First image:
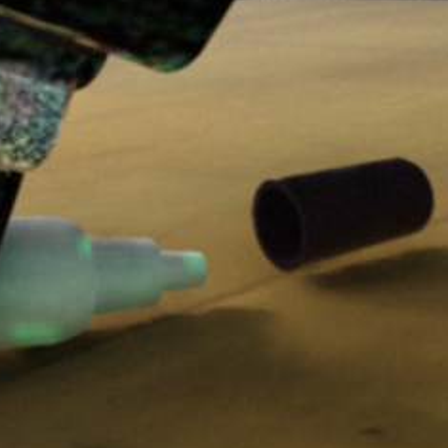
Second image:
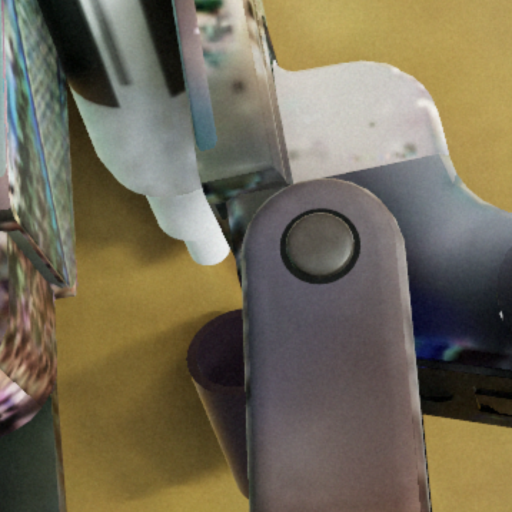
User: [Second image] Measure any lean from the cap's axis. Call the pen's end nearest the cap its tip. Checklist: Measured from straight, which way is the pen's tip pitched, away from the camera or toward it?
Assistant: The tip is pitched 9° away from the camera.
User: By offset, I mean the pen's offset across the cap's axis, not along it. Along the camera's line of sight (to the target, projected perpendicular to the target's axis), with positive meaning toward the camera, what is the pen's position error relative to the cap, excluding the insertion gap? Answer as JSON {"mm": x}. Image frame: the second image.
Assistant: {"mm": -3.6}
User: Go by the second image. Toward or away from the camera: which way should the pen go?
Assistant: Toward the camera
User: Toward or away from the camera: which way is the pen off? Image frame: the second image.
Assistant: Away from the camera
